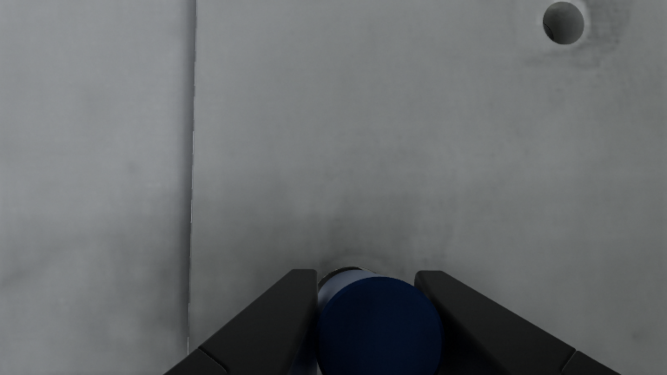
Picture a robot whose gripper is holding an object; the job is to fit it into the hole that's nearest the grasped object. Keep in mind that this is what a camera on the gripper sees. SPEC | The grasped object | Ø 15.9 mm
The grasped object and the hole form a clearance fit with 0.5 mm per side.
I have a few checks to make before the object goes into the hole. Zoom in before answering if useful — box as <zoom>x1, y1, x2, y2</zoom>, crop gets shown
<zoom>220, 135, 460, 375</zoom>
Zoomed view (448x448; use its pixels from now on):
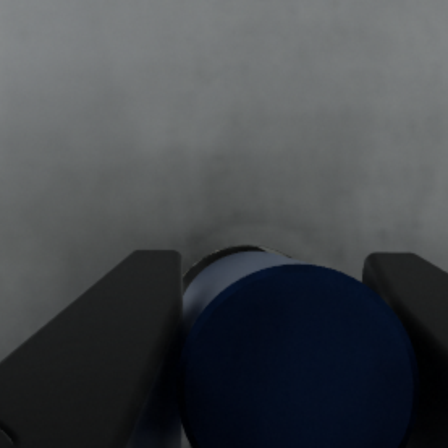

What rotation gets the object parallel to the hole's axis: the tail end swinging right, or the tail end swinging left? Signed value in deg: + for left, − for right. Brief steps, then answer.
Leading end at (253, 330)
30 mm back along its center line: (276, 359)
If it were straight, that would be at (322, 373)
The difference has a component of 45.5 px left
At about 12.34 px/mm, that's 45.5 / 12.34 = 3.7 mm
Its tail end leans asin(3.7 / 30) = 7° that way, so its leading end points right
Answer: -7

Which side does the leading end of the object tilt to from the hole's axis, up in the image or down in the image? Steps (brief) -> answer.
Leading end at (253, 330)
30 mm back along its center line: (276, 359)
If it were straight, that would be at (322, 373)
The difference has a component of 14.7 px up in the image
At about 12.79 px/mm, that's 14.7 / 12.79 = 1.1 mm
Its tail end leans asin(1.1 / 30) = 2° that way, so its leading end points down in the image
Answer: down

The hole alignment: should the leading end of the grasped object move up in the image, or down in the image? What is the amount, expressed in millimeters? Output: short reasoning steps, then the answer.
Leading end at (253, 330), hole at (247, 329)
Gap along the axis ≈ 2.0 mm
Pushed straight in, it lands at (249, 327)
Its miss has a component of 2.1 px up in the image
Scale that way ≈ 9.81 px/mm
Offset = 2.1 / 9.81 = 0.2 mm
Answer: 0.2 mm down

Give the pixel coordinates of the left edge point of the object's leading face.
(175, 330)

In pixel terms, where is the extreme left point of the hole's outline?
(163, 331)

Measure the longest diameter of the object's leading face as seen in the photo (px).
159

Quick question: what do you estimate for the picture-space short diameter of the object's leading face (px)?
155

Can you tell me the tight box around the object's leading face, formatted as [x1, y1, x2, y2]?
[175, 251, 331, 409]

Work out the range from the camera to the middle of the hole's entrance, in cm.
13.9 cm
